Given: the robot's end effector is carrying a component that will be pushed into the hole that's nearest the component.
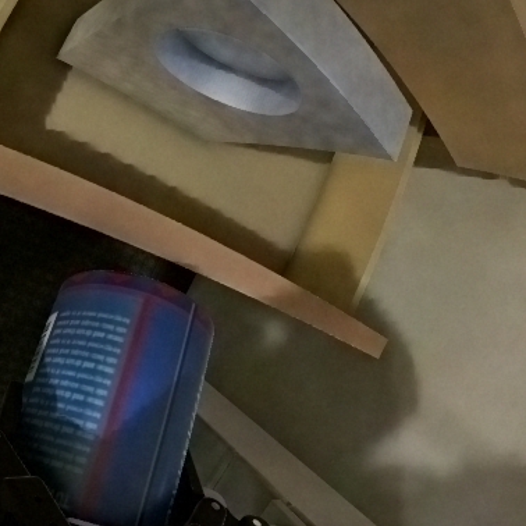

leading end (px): (136, 314)
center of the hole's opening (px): (226, 75)
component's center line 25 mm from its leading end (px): (121, 363)
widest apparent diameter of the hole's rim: 159 px
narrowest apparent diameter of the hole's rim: 64 px
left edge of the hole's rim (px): (153, 46)
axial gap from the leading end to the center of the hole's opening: 122.0 mm
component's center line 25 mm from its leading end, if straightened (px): (115, 362)
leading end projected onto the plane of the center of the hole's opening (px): (239, 81)
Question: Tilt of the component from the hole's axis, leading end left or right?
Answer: left
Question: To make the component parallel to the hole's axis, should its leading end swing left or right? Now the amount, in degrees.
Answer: right, 5°
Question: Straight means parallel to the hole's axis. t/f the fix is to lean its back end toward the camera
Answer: false
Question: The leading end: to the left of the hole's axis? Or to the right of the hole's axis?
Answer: right
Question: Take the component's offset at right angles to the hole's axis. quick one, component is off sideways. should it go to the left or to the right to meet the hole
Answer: to the left
